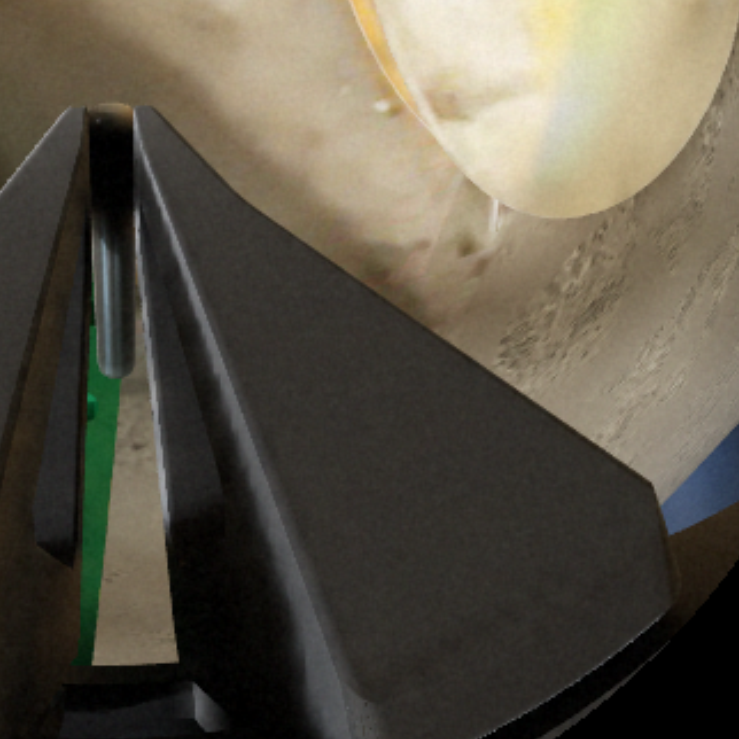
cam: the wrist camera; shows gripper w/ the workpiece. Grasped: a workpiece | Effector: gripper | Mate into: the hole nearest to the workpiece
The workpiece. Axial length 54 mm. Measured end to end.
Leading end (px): [116, 369]
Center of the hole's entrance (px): [74, 406]
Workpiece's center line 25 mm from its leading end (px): [114, 267]
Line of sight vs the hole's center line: 42°
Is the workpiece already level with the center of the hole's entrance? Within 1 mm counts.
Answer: No
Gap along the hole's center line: 21.0 mm
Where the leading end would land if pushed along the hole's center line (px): [108, 433]
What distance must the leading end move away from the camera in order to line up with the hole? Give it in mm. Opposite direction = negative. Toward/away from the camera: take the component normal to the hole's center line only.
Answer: 7.6
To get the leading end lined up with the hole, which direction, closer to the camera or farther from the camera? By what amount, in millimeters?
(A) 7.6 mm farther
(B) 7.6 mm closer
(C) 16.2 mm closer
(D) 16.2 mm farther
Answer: A
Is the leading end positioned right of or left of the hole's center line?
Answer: Right
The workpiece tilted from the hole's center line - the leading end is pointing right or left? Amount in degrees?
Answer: 6° right
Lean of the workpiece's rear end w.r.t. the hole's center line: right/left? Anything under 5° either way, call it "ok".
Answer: Left
